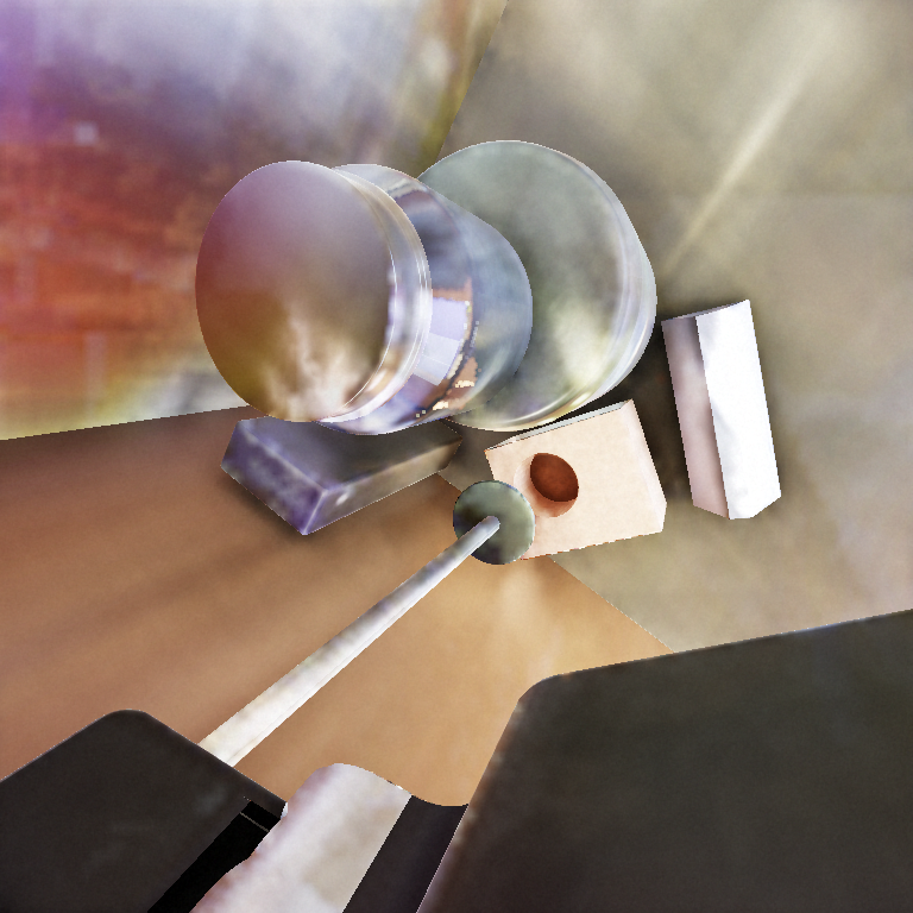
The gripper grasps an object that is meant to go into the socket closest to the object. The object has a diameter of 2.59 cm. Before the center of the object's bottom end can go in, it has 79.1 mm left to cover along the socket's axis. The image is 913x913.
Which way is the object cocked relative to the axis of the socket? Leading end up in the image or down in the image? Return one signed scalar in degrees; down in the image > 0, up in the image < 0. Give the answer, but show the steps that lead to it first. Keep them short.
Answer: Leading end at (494, 521)
50 mm back along its center line: (417, 585)
If it were straight, that would be at (418, 587)
The difference has a component of 1.8 px up in the image
At about 4.3 px/mm, that's 1.8 / 4.3 = 0.4 mm
Its back end leans asin(0.4 / 50) = 0° that way
Answer: 0

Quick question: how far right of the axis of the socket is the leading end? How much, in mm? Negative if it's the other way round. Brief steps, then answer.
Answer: Leading end at (494, 521), socket at (545, 485)
Gap along the axis ≈ 79.1 mm
Pushed straight in, it lands at (554, 469)
Its miss has a component of 8.3 px right
Scale that way ≈ 2.27 px/mm
Offset = 8.3 / 2.27 = 3.7 mm
Answer: 3.7

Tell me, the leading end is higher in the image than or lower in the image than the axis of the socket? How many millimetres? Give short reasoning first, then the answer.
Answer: Leading end at (494, 521), socket at (545, 485)
Gap along the axis ≈ 79.1 mm
Pushed straight in, it lands at (554, 469)
Its miss has a component of 17.2 px up in the image
Scale that way ≈ 2.23 px/mm
Offset = 17.2 / 2.23 = 7.7 mm
Answer: higher, 7.7 mm

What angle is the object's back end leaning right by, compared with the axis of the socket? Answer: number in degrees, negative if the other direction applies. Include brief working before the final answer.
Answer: Leading end at (494, 521)
50 mm back along its center line: (417, 585)
If it were straight, that would be at (418, 587)
The difference has a component of 0.9 px left
At about 4.18 px/mm, that's 0.9 / 4.18 = 0.2 mm
Its back end leans asin(0.2 / 50) = 0° that way
Answer: 0
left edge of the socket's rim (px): (513, 482)
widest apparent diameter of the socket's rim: 67 px
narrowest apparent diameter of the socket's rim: 62 px
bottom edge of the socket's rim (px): (544, 517)
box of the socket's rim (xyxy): [513, 453, 578, 517]
